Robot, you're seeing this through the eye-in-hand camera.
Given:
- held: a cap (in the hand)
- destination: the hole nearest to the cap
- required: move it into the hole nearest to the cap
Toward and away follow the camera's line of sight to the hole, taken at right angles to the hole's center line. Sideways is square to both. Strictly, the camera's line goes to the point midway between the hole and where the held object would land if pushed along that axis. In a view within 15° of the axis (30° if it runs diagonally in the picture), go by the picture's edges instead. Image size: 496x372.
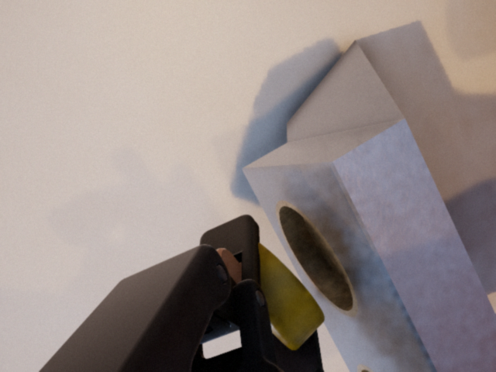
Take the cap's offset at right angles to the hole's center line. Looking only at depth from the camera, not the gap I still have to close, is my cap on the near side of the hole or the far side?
It's on the far side.
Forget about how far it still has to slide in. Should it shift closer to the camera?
Yes
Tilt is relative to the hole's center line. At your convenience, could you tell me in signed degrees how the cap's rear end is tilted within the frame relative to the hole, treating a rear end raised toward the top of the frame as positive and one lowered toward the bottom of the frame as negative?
-11°
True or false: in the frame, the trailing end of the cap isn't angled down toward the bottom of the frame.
False
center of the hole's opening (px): (313, 258)
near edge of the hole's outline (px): (328, 248)
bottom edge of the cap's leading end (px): (324, 319)
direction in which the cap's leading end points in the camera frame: [0.73, -0.64, 0.23]
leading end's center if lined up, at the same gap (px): (288, 274)
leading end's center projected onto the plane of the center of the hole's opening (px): (308, 260)
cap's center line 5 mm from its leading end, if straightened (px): (273, 283)
